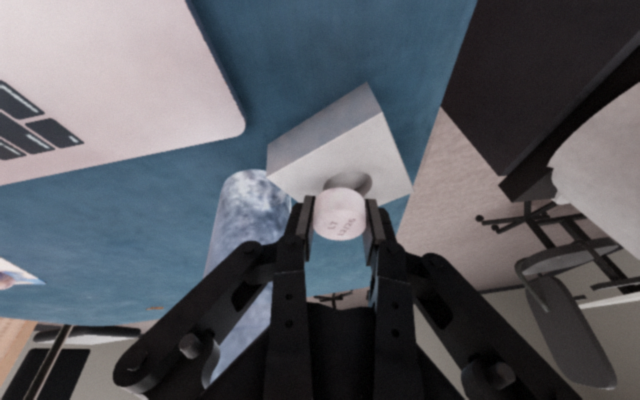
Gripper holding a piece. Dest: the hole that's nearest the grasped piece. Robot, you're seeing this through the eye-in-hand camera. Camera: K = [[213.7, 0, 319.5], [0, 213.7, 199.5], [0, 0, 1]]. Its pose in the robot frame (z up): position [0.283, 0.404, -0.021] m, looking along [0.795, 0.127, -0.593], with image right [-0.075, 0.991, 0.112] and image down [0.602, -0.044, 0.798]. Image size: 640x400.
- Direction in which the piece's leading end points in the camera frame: [0.07, -0.75, 0.66]
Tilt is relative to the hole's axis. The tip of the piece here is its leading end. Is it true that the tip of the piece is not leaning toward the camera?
Yes
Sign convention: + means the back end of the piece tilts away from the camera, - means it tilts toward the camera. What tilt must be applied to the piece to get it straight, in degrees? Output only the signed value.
+7
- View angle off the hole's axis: 52°
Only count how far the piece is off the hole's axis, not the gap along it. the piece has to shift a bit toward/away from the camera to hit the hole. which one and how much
away, 4.8 mm
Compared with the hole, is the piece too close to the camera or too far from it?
Too close
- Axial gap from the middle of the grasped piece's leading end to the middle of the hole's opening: 15.7 mm
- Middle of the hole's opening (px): (347, 188)
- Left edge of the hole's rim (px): (323, 193)
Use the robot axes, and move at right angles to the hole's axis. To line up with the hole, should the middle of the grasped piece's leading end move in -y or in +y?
+y
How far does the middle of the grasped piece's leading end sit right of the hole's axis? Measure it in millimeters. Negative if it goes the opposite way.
-7.7
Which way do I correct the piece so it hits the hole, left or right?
right
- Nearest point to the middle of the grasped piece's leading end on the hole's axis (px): (351, 206)
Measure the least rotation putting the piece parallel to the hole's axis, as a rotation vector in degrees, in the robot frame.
[-11, 4, 0]
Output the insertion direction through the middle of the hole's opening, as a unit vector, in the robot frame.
[0.00, 0.00, -1.00]
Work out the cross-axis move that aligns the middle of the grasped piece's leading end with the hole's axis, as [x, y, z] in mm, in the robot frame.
[2.3, 8.7, 0.0]
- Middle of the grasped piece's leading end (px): (339, 204)
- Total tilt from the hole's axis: 11°
